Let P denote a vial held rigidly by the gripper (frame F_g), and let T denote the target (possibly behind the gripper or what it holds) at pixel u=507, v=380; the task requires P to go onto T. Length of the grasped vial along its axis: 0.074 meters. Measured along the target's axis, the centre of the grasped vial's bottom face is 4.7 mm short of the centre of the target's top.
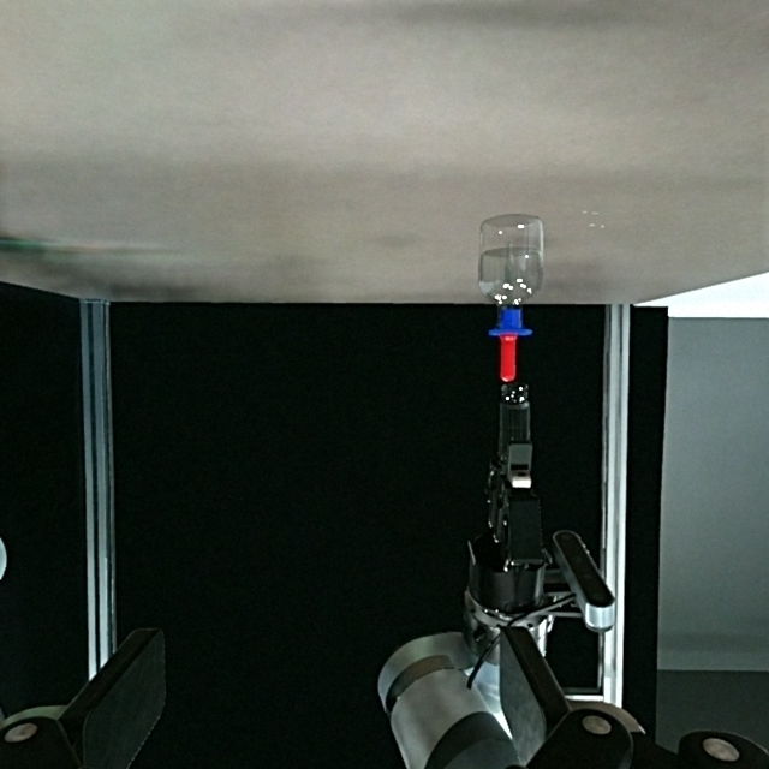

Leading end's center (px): (514, 386)
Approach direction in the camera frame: [0.00, -1.00, -0.04]
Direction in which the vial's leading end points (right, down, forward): [-0.08, -0.95, -0.31]
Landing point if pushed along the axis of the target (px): (514, 380)

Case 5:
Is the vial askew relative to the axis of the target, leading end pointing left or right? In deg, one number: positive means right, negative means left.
-1

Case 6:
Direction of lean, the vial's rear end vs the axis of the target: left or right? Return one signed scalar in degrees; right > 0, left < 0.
+1

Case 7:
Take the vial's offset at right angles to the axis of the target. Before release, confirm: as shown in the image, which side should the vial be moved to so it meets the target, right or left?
Left

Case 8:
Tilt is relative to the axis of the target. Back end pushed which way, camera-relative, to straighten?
Toward the camera.

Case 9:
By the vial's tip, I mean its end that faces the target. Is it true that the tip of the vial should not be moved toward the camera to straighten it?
Yes
